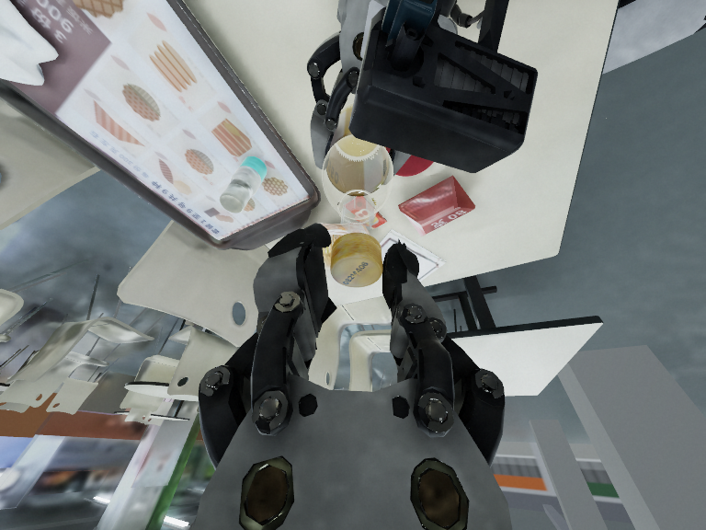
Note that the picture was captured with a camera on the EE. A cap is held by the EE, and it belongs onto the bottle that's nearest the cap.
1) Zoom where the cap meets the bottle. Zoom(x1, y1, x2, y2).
zoom(300, 170, 430, 300)
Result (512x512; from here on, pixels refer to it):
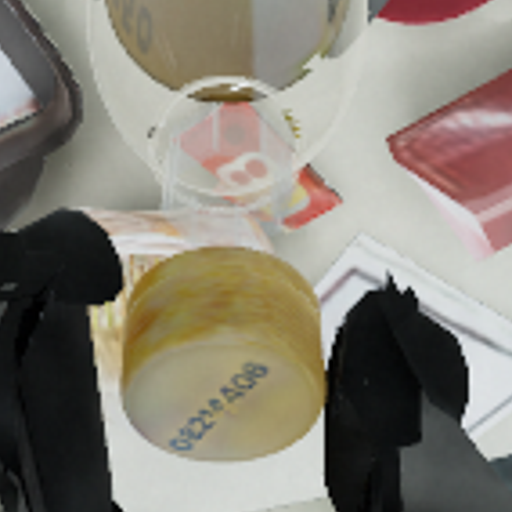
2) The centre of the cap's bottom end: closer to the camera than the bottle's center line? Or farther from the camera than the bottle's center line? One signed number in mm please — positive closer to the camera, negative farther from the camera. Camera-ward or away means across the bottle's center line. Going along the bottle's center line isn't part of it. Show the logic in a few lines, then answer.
Leading end at [222, 318], bottle at [226, 203]
Gap along the axis ≈ 32.5 mm
Pushed straight on, it lands at [225, 182]
Its miss has a component of 20.4 px closer to the camera
Scale that way ≈ 4.6 px/mm
Offset = 20.4 / 4.6 = 4.4 mm
Final answer: 4.4
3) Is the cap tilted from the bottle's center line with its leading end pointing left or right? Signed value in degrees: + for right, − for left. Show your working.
Leading end at [222, 318]
10 mm back along its center line: [222, 368]
If it were straight, that would be at [221, 369]
The difference has a component of 1.3 px right
At about 7.02 px/mm, that's 1.3 / 7.02 = 0.2 mm
Its rear end leans asin(0.2 / 10) = 1° that way, so its leading end points left
Final answer: -1
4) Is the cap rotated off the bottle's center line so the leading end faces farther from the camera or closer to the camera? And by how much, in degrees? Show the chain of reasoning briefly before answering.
Leading end at [222, 318]
10 mm back along its center line: [222, 368]
If it were straight, that would be at [221, 369]
The difference has a component of 0.4 px closer to the camera
At about 4.61 px/mm, that's 0.4 / 4.61 = 0.1 mm
Its rear end leans asin(0.1 / 10) = 1° that way, so its leading end points farther from the camera
Final answer: farther, 1 degree
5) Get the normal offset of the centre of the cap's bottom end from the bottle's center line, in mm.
4.4 mm
